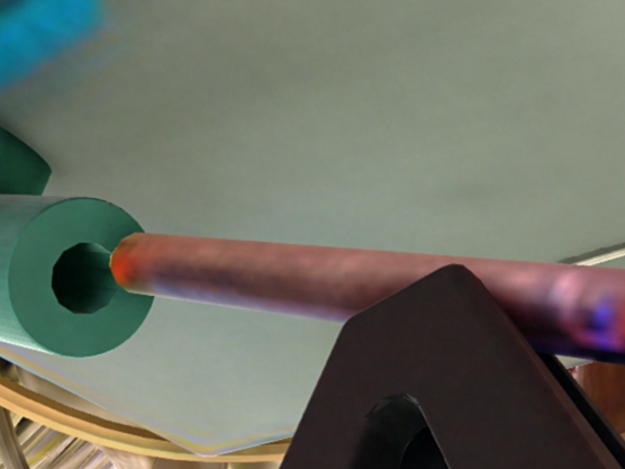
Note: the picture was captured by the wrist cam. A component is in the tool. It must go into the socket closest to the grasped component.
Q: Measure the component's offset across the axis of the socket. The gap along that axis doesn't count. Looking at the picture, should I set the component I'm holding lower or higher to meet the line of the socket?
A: lower
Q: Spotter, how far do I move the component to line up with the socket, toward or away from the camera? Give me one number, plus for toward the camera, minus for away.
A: +3.7 mm
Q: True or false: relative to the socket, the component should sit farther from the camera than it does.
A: False
